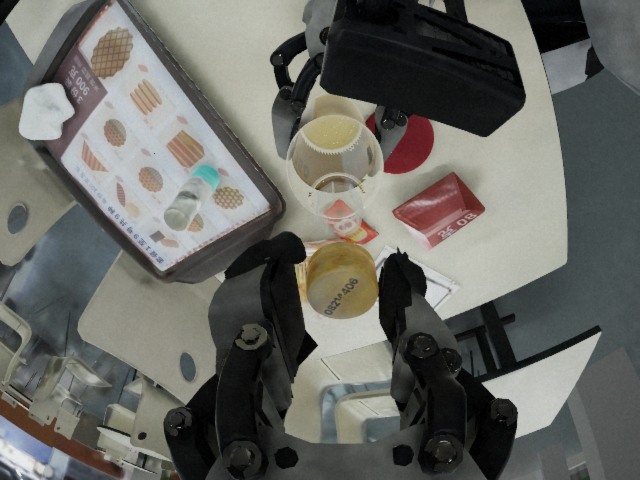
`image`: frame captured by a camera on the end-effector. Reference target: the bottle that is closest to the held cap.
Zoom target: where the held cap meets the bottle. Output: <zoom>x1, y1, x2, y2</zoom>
<zoom>250, 150, 420, 320</zoom>
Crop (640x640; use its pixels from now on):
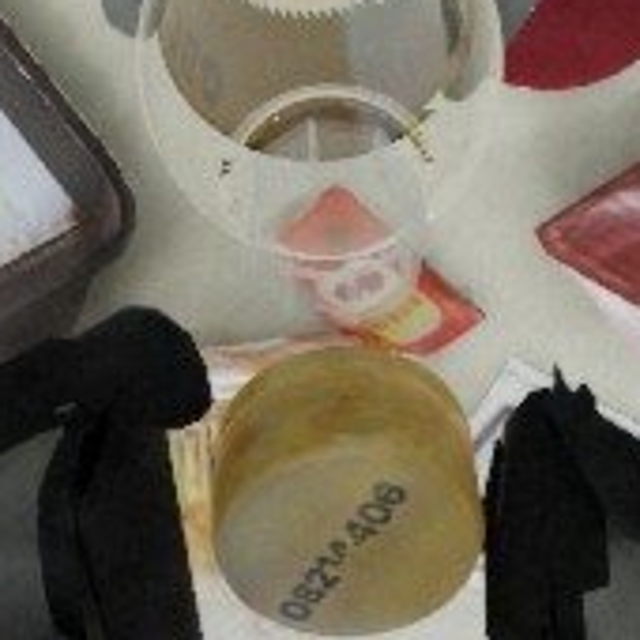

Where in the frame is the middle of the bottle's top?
[335, 249]

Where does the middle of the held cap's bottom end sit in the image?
[343, 448]

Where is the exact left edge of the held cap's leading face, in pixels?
[217, 454]

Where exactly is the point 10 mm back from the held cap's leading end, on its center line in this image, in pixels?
[346, 507]

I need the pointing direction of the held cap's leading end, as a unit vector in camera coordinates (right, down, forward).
[0.02, -0.56, 0.83]

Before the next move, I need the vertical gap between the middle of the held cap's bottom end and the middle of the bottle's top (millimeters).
23.7

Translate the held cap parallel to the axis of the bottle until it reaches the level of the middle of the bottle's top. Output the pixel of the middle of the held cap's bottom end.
[337, 324]

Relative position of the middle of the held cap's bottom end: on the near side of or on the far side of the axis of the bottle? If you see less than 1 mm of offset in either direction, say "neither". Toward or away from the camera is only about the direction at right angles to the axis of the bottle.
Far side

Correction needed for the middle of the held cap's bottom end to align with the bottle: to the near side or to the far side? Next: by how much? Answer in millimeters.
11.7 mm to the near side

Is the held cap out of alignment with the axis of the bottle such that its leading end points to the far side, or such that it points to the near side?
Far side

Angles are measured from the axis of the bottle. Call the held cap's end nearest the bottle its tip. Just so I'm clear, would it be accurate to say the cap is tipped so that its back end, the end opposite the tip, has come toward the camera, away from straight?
Yes
